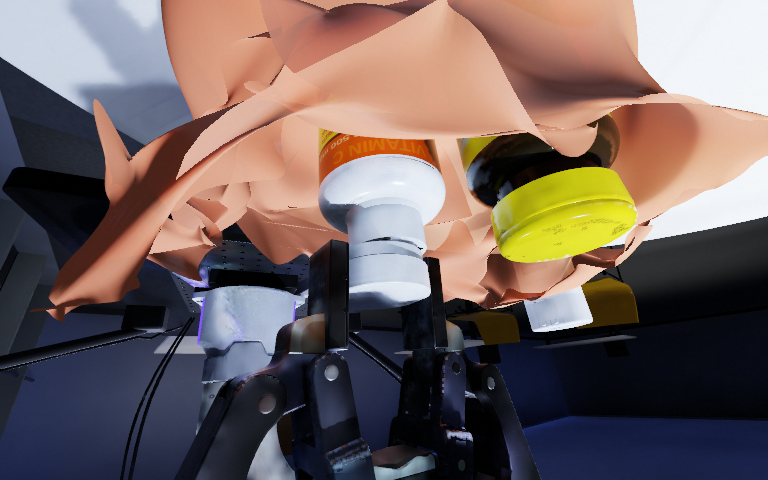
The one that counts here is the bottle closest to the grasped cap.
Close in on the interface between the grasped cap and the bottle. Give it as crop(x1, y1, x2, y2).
crop(310, 200, 460, 350)
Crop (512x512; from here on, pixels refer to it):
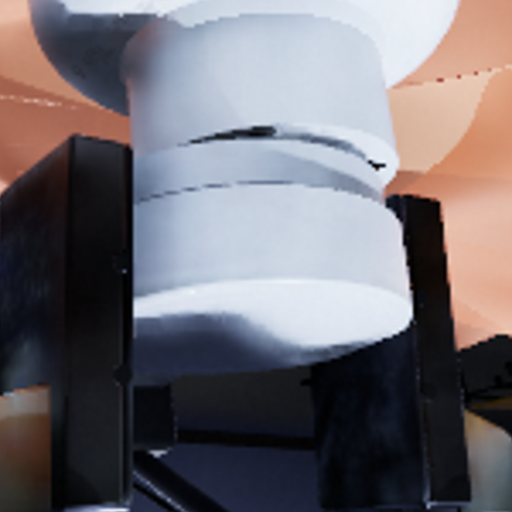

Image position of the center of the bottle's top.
(266, 181)

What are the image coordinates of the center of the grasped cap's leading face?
(232, 202)

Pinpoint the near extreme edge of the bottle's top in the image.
(262, 125)

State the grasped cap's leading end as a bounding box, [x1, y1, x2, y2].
[81, 139, 381, 252]

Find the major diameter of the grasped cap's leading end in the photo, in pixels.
300 px

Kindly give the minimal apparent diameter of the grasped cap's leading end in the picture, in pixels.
111 px

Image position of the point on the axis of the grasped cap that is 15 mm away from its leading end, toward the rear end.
(241, 322)

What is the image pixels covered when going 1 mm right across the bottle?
8.2

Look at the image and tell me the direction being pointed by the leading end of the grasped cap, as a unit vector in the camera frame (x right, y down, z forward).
[-0.08, -0.90, 0.42]

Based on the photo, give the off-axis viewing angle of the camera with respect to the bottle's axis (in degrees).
68°

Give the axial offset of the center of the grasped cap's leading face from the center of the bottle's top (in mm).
1.7 mm

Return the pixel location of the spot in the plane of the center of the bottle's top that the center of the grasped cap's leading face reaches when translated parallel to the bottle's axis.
(231, 189)

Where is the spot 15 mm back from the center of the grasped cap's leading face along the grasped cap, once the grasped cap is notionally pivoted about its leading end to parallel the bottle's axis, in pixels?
(244, 322)

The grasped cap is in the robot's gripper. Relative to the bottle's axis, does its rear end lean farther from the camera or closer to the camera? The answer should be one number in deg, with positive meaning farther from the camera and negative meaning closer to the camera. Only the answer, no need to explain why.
-1

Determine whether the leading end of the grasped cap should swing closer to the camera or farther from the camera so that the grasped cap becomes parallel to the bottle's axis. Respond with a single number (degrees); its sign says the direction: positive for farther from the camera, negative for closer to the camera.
-1

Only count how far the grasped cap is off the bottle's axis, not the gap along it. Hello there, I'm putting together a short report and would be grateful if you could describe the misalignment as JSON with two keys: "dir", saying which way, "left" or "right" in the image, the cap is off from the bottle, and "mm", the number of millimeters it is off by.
{"dir": "left", "mm": 4.3}

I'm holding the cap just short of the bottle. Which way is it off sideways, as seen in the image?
Left.

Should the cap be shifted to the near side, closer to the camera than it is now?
Yes

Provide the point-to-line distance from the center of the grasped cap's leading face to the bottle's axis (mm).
4.7 mm
